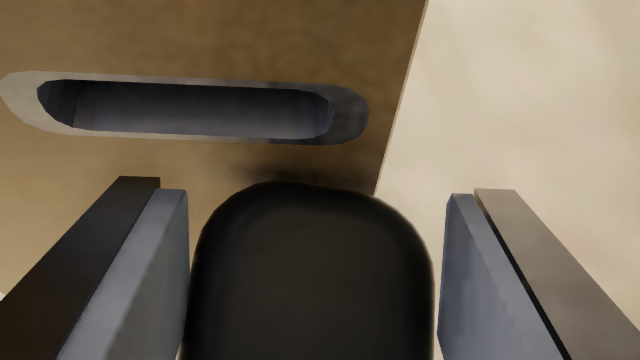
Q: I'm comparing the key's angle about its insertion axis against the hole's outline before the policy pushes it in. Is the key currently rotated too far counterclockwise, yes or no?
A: No.
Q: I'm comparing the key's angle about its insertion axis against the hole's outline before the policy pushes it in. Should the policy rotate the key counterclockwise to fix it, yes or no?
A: Yes.
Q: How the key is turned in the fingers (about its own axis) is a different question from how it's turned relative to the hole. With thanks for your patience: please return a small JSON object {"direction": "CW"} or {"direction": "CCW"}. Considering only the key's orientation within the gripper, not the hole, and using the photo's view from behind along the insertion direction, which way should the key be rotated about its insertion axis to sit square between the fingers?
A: {"direction": "CCW"}
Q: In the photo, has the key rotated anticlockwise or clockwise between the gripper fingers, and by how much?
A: It has rotated 11.9° clockwise between the fingers.
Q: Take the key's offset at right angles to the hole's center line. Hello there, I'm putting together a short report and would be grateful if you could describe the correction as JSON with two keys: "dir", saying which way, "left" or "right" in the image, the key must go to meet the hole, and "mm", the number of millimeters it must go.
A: {"dir": "left", "mm": 15}
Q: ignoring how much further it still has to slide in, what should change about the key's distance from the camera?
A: make it closer
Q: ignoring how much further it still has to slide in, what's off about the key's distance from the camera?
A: it's too far
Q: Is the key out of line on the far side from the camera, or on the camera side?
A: On the far side from the camera, 16 mm.
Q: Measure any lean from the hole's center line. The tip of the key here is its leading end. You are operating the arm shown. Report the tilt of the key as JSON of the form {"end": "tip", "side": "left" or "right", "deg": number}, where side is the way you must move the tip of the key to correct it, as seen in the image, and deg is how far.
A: {"end": "tip", "side": "left", "deg": 3.5}
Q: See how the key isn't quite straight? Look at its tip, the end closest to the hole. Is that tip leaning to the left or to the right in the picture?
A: Right
